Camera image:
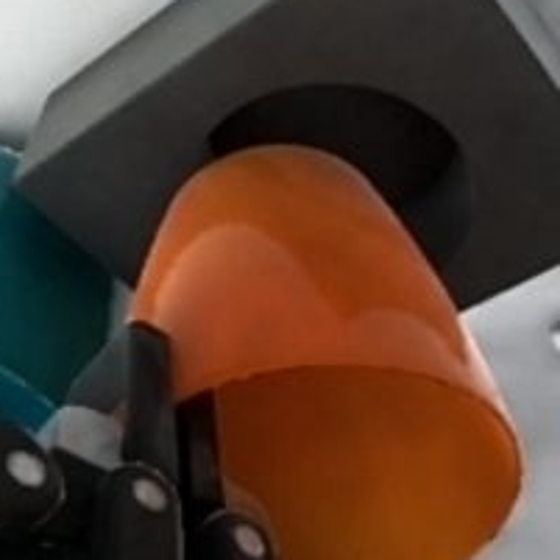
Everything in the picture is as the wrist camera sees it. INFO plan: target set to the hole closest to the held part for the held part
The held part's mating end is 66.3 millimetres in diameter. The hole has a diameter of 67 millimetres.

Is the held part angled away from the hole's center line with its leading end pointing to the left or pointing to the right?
left

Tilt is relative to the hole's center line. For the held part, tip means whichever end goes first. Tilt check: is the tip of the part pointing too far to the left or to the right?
left

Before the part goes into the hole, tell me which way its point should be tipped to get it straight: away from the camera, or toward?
Toward

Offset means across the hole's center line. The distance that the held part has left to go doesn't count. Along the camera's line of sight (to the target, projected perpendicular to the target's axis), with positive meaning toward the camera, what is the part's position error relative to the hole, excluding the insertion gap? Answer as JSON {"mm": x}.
{"mm": -6.2}
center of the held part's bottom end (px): (273, 235)
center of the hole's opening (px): (330, 206)
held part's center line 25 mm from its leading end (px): (283, 308)
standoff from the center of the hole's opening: 4.5 mm
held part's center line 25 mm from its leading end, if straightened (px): (265, 311)
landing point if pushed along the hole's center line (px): (275, 222)
